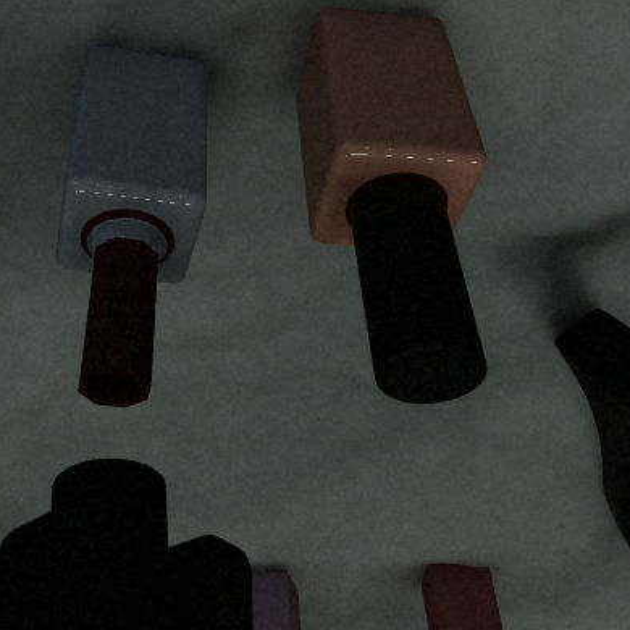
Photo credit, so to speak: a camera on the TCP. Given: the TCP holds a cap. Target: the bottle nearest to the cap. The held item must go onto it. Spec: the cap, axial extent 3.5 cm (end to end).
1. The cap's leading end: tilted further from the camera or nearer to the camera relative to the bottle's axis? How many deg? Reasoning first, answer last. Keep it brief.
If it were straight, the cap would be seen about 65° from end-on
It's seen about 63° from end-on
Its back end leans 65 - 63 = 2° nearer to the camera, so its leading end points further from the camera
Answer: 2° further

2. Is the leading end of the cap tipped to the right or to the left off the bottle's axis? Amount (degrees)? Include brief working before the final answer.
Leading end at (109, 486)
10 mm back along its center line: (108, 553)
If it were straight, that would be at (103, 554)
The difference has a component of 5.0 px to the right
At about 7.12 px/mm, that's 5.0 / 7.12 = 0.7 mm
Its back end leans asin(0.7 / 10) = 4° that way, so its leading end points to the left
Answer: 4° left

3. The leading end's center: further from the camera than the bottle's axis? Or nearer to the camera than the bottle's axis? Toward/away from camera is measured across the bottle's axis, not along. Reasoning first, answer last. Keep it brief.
Leading end at (109, 486), bottle at (114, 388)
Gap along the axis ≈ 18.9 mm
Pushed straight on, it lands at (118, 375)
Its miss has a component of 13.0 px nearer to the camera
Scale that way ≈ 3.23 px/mm
Offset = 13.0 / 3.23 = 4.0 mm
Answer: Nearer

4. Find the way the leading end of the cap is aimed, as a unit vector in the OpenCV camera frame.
[-0.04, -0.69, 0.73]
